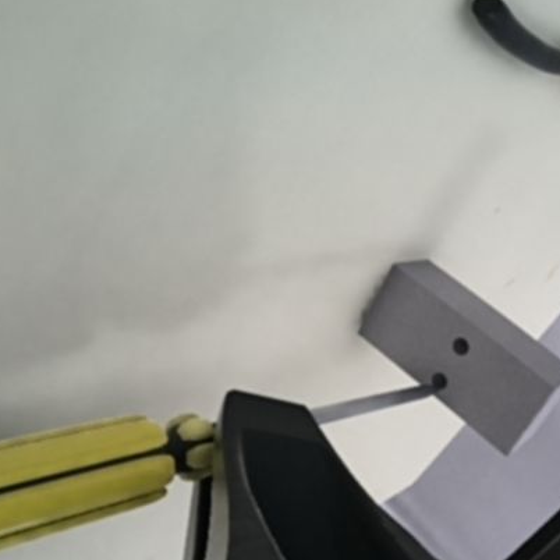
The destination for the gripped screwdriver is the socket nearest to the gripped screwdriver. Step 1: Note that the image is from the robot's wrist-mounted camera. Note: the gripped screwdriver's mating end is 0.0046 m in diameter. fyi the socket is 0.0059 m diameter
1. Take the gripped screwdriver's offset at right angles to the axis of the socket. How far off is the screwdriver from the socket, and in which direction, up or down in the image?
2.0 mm down
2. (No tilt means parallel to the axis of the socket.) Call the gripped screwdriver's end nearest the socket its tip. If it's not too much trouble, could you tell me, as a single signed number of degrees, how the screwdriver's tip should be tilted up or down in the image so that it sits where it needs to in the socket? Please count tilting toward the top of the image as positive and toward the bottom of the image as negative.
+7°
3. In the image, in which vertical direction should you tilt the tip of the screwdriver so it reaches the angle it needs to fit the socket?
Up
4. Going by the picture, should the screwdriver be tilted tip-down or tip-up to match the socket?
tip-up
